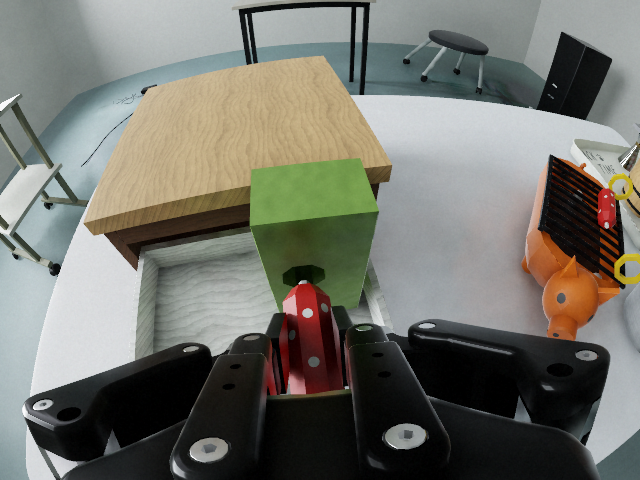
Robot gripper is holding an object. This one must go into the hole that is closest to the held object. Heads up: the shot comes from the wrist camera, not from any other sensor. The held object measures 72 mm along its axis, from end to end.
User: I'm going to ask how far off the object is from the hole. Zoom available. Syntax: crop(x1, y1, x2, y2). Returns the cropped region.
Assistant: crop(160, 220, 390, 450)
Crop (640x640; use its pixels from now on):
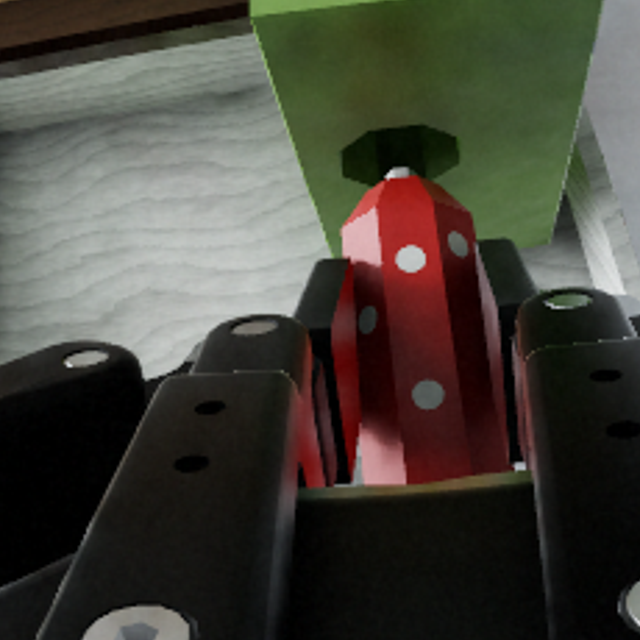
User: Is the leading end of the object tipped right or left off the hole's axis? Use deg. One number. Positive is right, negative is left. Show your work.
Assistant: Leading end at (401, 174)
50 mm back along its center line: (435, 449)
If it were straight, that would be at (437, 451)
The difference has a component of 0.9 px left
At about 6.52 px/mm, that's 0.9 / 6.52 = 0.1 mm
Its rear end leans asin(0.1 / 50) = 0° that way
Final answer: 0
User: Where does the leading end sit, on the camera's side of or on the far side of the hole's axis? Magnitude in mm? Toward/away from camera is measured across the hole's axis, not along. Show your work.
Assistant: Leading end at (401, 174), hole at (400, 158)
Gap along the axis ≈ 5.1 mm
Pushed straight in, it lands at (398, 149)
Its miss has a component of 8.9 px towards the camera
Scale that way ≈ 2.66 px/mm
Offset = 8.9 / 2.66 = 3.3 mm
Final answer: 3.3 mm to the camera's side
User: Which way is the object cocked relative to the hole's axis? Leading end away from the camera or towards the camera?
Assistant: away
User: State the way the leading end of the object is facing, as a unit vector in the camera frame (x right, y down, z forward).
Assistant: [-0.13, -0.77, 0.62]
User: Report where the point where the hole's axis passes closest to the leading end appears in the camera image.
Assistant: (403, 182)
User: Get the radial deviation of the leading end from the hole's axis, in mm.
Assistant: 3.3
